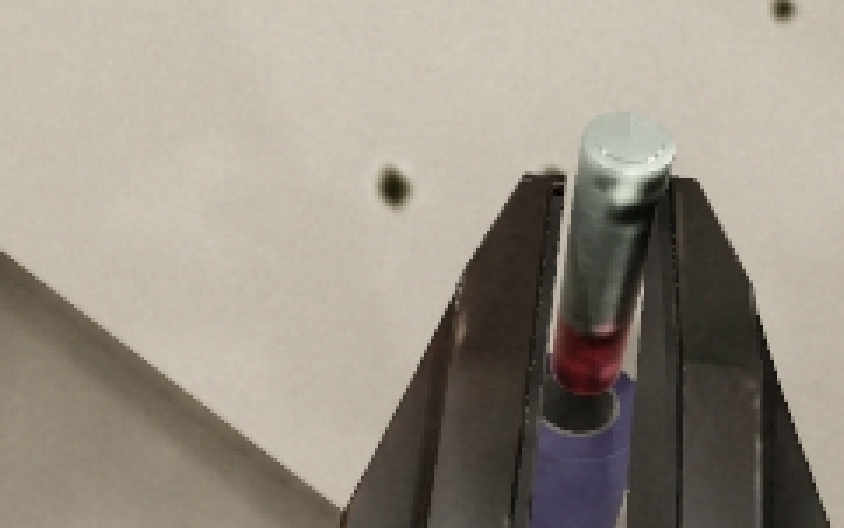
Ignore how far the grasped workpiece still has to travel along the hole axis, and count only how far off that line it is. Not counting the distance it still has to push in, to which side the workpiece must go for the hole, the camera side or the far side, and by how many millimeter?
To the camera side, 1.7 mm.

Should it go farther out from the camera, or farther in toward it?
Farther in toward the camera, 1.7 mm.

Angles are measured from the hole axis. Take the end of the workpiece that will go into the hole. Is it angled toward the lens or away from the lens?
Away from the lens

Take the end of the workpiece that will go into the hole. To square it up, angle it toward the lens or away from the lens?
Toward the lens
